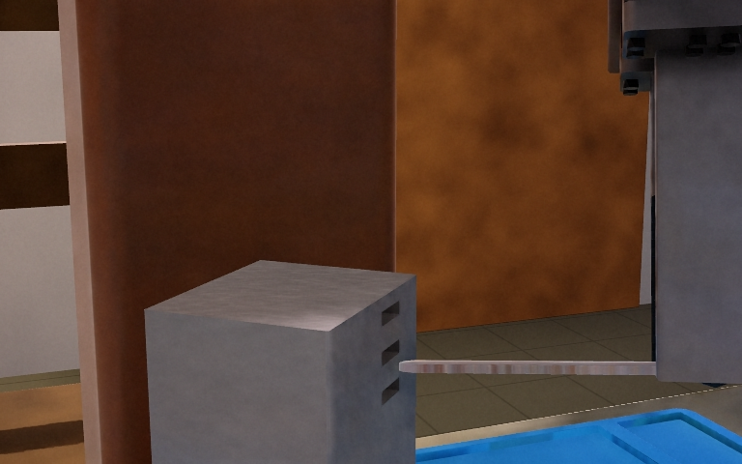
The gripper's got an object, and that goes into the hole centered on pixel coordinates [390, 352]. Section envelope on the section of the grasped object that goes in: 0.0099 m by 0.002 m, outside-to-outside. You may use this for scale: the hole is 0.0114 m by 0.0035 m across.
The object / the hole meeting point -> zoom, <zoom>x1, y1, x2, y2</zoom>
<zoom>340, 250, 550, 460</zoom>
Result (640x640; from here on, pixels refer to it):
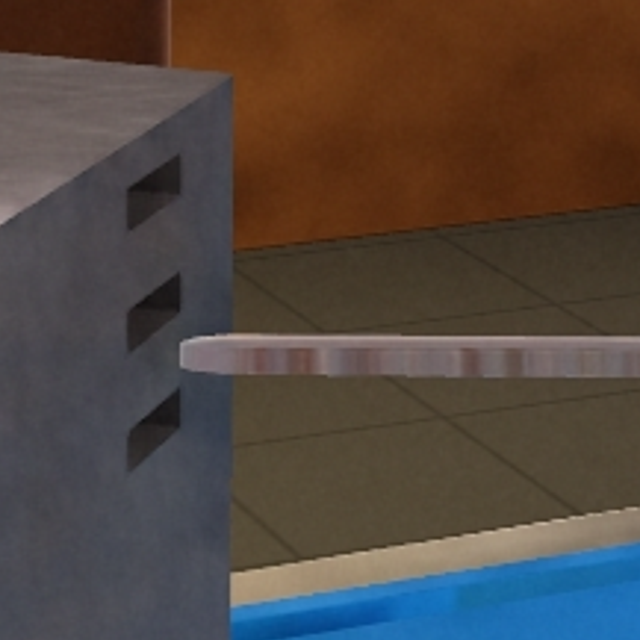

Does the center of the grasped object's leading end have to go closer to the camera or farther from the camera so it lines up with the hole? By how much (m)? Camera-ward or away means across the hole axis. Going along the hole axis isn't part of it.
closer, 0.0023 m

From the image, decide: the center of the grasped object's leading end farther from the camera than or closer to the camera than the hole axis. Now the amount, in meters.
farther, 0.0023 m

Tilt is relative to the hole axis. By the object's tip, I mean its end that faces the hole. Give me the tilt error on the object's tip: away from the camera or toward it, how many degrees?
Toward the camera, 8°

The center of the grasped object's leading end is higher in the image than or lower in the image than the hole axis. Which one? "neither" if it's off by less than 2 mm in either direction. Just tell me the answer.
lower

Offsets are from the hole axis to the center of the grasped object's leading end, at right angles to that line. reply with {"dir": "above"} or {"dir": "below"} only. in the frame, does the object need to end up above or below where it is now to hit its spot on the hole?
{"dir": "above"}

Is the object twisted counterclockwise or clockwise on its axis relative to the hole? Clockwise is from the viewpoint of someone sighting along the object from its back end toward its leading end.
clockwise

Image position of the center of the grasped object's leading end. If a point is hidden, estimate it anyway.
(181, 353)

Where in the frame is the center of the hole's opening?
(154, 311)

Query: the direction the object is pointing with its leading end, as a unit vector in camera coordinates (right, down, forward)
[-0.97, 0.02, 0.23]

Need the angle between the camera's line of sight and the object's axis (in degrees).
78 deg

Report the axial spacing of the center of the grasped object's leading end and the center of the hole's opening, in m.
0.0017 m

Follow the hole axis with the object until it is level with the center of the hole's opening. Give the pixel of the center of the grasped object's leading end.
(160, 350)

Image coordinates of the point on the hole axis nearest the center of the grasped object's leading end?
(175, 314)

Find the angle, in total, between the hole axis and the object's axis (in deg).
11 deg
